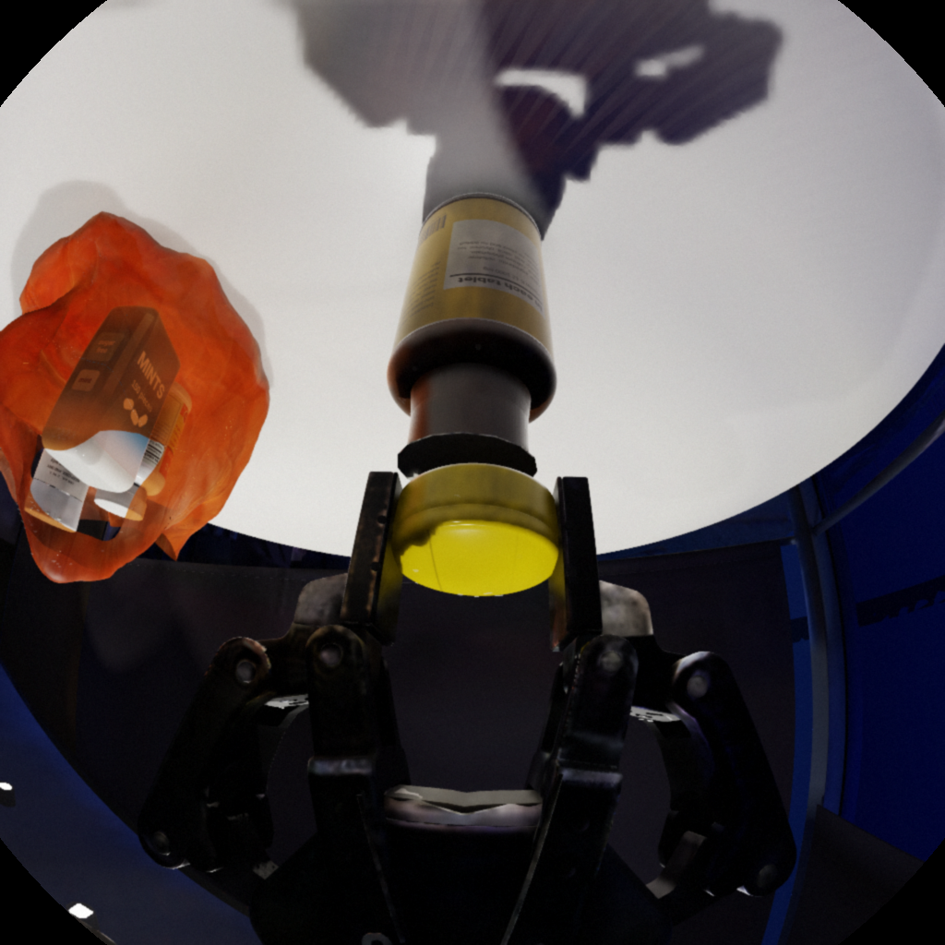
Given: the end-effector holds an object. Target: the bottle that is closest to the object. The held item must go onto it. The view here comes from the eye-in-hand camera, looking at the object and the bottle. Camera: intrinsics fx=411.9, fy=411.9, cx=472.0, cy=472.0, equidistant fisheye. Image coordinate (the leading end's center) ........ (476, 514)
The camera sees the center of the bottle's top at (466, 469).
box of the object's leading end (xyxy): [397, 463, 556, 551]
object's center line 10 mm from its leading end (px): (475, 549)
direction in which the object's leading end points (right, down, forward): [0.04, -0.78, 0.62]
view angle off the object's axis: 57.1 degrees
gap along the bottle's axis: 12.0 mm
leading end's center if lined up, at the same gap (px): (464, 513)
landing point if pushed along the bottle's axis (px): (478, 470)
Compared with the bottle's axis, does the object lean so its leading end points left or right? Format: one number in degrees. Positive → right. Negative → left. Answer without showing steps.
0.5
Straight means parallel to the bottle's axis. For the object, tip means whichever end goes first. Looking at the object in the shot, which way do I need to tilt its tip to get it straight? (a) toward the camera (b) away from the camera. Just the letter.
a
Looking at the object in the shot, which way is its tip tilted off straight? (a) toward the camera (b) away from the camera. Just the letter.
b
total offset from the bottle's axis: 3.1 mm
